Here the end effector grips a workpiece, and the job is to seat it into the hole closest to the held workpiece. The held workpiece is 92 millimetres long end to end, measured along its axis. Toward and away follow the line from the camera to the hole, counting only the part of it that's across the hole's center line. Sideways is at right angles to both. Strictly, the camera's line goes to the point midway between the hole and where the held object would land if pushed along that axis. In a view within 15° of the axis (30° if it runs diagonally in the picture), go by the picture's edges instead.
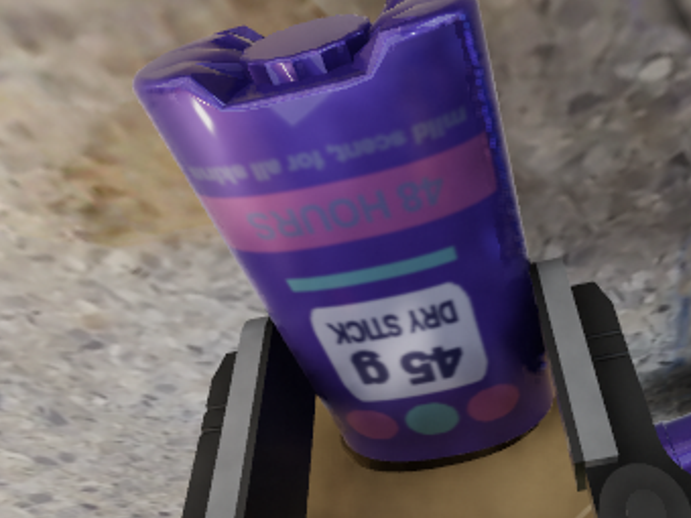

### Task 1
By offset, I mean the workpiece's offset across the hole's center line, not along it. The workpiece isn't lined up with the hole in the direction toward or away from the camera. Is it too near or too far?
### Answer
Too near
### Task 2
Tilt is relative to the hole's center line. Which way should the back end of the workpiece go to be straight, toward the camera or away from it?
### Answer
Toward the camera, by 3°.
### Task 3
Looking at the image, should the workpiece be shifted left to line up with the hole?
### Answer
Yes
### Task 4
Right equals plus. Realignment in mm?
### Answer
-2 mm
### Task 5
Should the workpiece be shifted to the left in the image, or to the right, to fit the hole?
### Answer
It should be shifted to the left.
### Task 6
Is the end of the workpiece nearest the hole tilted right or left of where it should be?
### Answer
left
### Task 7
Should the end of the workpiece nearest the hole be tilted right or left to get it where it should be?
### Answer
right
